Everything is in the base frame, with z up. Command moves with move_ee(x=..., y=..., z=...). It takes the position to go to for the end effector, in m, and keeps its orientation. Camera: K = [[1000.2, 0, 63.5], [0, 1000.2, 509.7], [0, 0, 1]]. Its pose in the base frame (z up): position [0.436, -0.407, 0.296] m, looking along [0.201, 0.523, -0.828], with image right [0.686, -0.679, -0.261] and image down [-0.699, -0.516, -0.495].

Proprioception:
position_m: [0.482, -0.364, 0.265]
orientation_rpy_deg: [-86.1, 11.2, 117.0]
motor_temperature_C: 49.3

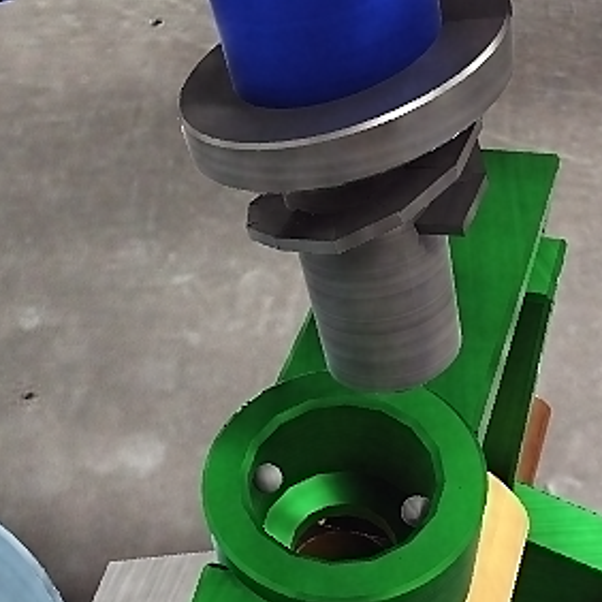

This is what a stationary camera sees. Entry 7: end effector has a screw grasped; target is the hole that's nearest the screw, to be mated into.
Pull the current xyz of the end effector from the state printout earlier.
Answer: [0.482, -0.364, 0.265]
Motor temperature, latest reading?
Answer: 49.3 C
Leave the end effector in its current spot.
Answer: move_ee(x=0.482, y=-0.364, z=0.265)
